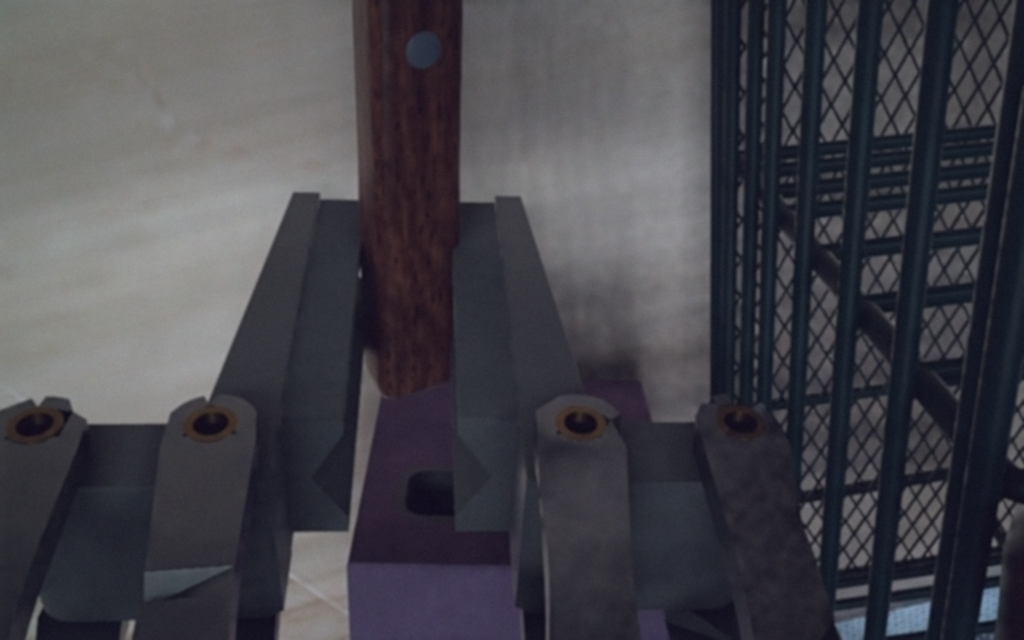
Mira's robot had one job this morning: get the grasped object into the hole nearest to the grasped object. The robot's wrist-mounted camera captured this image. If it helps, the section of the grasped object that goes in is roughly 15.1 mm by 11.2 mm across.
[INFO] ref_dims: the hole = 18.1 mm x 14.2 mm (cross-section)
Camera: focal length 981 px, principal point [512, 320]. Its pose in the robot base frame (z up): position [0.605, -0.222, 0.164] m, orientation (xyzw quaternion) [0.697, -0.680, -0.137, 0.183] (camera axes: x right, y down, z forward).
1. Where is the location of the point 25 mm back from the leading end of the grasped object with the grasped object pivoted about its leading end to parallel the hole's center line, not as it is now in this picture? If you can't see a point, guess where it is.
[410, 251]
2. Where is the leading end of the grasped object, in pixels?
[411, 381]
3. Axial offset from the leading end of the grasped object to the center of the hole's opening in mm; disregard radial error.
25 mm
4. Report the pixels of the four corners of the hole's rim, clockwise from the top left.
[409, 470], [501, 472], [501, 517], [402, 515]
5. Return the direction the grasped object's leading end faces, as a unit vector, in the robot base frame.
[-0.99, 0.00, -0.17]
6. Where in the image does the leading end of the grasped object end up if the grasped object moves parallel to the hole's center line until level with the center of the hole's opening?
[412, 494]
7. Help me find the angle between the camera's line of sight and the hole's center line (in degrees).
54
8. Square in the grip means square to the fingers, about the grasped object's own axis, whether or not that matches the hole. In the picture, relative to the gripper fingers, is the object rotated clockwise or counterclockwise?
It's rotated counterclockwise.
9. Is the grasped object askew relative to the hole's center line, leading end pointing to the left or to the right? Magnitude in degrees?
0°
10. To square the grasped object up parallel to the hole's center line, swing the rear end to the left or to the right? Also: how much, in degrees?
0°
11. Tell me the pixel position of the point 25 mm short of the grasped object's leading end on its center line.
[410, 263]
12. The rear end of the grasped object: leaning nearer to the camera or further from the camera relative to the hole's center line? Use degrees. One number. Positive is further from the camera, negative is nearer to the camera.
-10
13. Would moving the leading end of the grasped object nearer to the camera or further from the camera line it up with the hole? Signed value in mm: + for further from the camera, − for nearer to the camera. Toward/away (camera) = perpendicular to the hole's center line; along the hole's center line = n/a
0
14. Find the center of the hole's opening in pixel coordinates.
[453, 492]
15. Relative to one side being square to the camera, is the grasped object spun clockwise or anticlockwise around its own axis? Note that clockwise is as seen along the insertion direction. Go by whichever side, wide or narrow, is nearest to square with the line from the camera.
anticlockwise
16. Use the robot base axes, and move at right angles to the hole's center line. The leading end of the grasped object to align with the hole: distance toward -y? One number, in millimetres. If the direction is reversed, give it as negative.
8
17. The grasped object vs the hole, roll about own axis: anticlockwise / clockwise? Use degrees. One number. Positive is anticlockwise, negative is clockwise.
28
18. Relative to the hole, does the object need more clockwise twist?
Yes.
